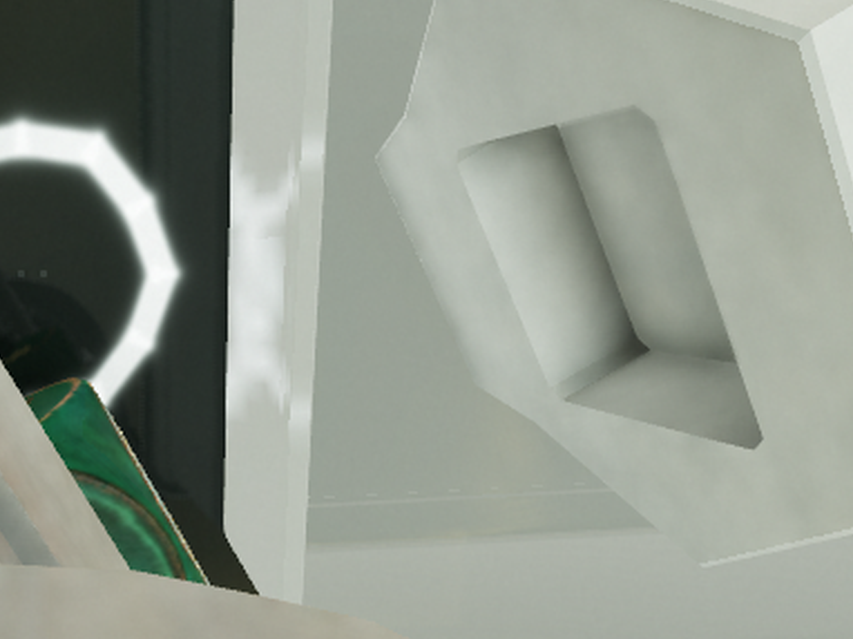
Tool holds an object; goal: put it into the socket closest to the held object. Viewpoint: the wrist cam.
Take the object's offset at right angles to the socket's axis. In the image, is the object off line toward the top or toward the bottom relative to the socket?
Toward the top

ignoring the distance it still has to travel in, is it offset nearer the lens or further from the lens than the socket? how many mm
further from the lens, 5.8 mm

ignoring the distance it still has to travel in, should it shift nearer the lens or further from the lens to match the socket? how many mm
nearer the lens, 5.8 mm
